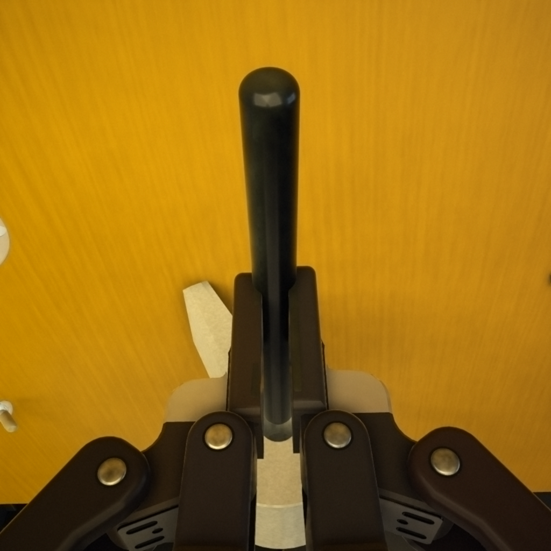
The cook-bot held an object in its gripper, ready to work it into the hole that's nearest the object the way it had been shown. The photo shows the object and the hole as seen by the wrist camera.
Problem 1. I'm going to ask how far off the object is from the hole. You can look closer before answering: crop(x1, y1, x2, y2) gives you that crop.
crop(170, 350, 370, 550)
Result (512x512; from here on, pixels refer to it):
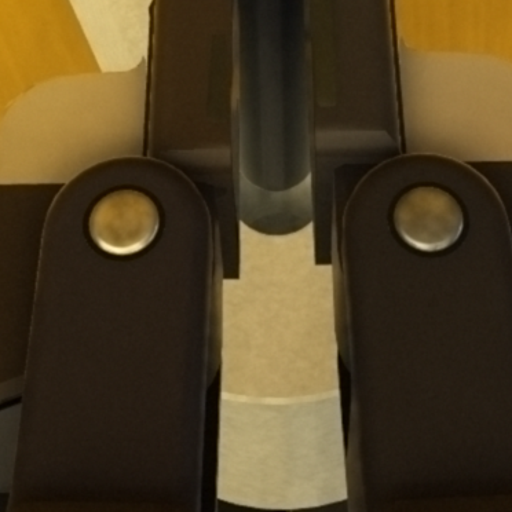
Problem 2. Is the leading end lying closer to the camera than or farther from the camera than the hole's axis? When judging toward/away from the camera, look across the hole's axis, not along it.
Closer
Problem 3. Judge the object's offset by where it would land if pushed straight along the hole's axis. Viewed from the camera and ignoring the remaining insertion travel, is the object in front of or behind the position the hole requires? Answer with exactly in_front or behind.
in_front
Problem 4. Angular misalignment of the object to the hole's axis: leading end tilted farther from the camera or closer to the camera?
Farther
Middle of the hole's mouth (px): x=277, y=193
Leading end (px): x=276, y=162
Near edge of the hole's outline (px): x=279, y=235
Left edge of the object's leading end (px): x=239, y=163
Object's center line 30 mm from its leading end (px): x=273, y=45
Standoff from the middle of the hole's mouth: 23 mm
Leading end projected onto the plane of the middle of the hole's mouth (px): x=280, y=249
